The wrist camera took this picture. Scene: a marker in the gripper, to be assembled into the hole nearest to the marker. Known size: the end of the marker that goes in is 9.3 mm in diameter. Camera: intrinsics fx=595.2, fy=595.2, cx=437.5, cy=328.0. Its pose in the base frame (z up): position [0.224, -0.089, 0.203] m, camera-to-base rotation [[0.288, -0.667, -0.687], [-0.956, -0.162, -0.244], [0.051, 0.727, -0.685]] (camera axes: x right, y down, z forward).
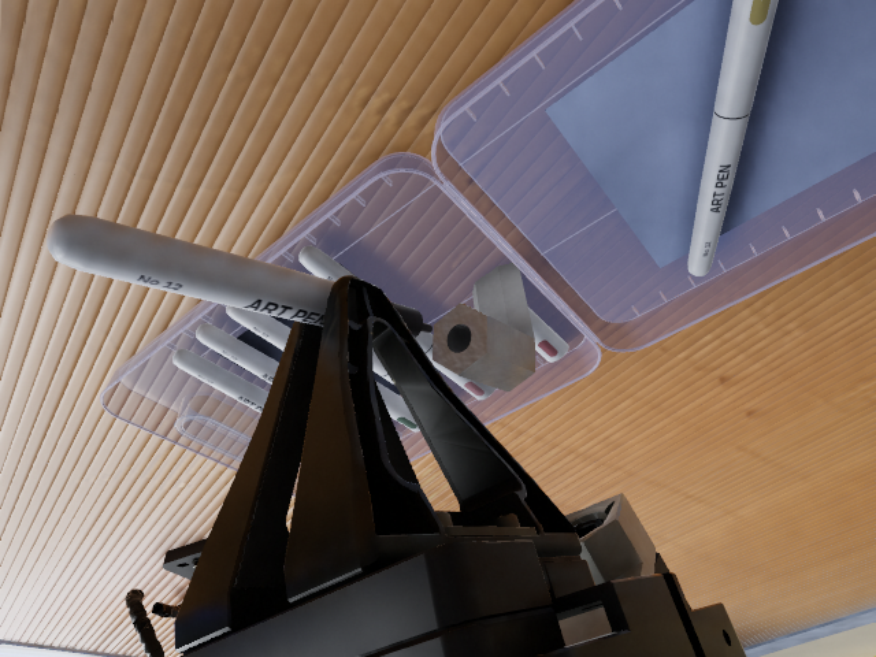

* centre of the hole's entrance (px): (459, 338)
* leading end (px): (431, 329)
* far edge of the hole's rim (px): (448, 333)
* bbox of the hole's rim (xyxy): [447, 323, 471, 352]
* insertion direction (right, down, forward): [0.58, 0.24, 0.77]
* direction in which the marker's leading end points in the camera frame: [0.61, 0.15, 0.78]
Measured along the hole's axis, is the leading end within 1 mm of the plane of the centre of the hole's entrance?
no
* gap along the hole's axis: 31 mm
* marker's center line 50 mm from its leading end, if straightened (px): (304, 277)
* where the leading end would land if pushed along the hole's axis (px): (484, 351)
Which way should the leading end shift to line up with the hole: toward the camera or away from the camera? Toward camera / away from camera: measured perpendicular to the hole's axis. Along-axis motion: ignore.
away
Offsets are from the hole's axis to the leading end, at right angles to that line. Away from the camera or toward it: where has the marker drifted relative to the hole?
Toward it
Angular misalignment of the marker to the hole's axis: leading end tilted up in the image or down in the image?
up
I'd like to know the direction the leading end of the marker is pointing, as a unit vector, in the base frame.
[-0.46, -0.80, -0.39]
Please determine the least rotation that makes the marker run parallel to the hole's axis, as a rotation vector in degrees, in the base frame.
[-3, 3, -3]
